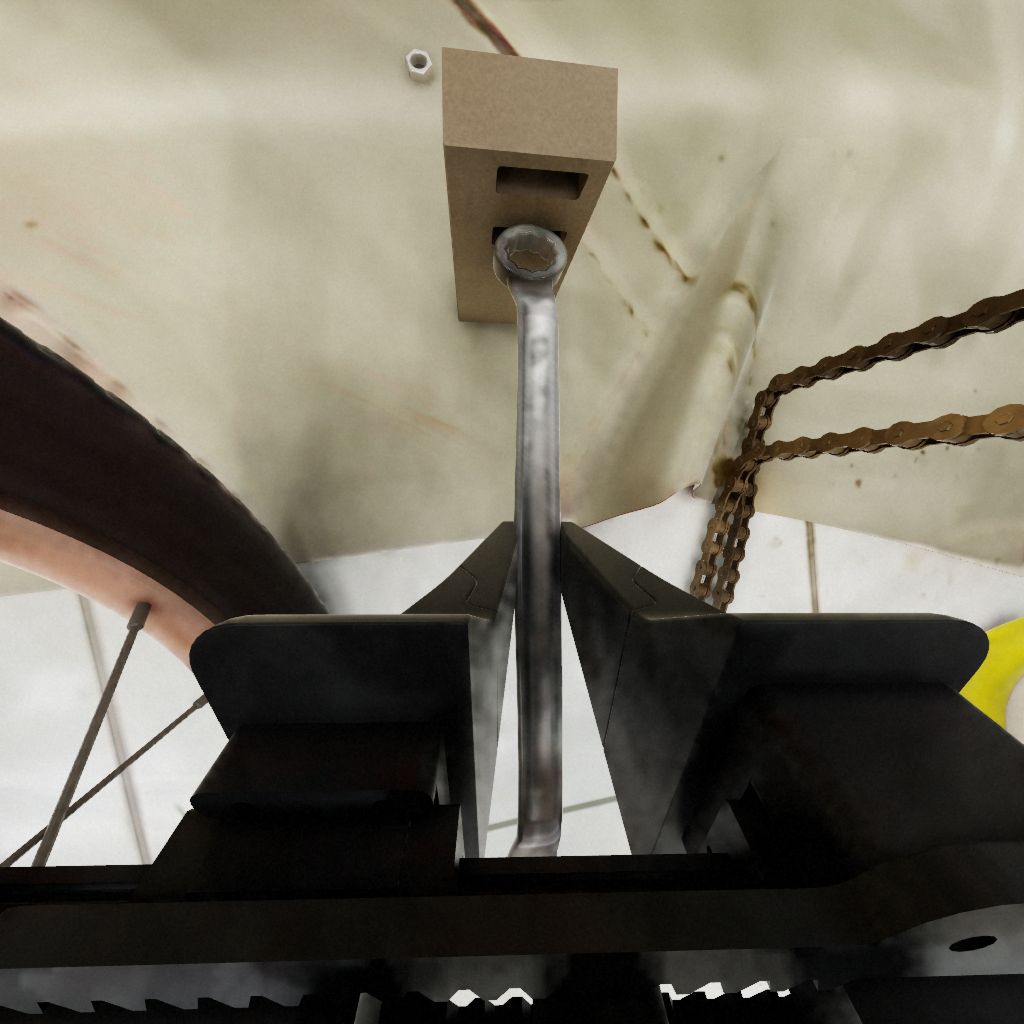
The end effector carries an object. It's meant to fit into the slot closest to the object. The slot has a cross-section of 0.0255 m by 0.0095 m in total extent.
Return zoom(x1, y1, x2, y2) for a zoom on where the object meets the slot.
zoom(350, 70, 710, 430)
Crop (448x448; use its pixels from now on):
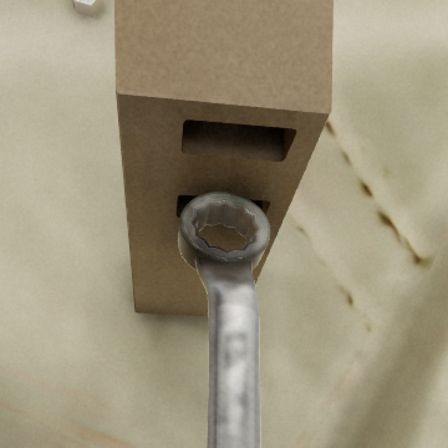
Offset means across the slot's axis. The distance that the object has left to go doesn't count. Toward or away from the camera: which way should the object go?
Away from the camera
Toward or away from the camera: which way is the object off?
Toward the camera
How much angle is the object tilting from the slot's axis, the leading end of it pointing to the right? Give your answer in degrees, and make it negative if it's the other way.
0
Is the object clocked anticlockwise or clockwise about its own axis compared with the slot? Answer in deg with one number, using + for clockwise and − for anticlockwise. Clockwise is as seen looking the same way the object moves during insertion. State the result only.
+1
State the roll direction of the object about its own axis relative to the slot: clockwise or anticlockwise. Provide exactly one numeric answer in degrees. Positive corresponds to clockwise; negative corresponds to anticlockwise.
+1
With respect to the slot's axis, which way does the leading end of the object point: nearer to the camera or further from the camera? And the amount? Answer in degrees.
Further, 8°
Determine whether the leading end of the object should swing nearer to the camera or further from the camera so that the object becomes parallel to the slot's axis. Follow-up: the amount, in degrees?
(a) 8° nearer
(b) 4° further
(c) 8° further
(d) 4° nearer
a
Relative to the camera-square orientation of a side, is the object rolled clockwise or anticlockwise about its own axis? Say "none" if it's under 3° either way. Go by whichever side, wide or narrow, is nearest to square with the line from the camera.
Clockwise
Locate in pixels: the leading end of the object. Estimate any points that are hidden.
[222, 202]
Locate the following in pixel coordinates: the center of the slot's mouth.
[222, 209]
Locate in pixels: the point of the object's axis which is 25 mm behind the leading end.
[222, 290]
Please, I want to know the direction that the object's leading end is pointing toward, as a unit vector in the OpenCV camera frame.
[0.00, -1.00, 0.08]
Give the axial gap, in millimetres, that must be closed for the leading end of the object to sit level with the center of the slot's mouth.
0.9 mm
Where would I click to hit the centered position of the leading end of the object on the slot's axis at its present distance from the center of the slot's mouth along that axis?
[222, 213]
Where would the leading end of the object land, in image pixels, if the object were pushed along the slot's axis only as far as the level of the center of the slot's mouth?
[222, 198]
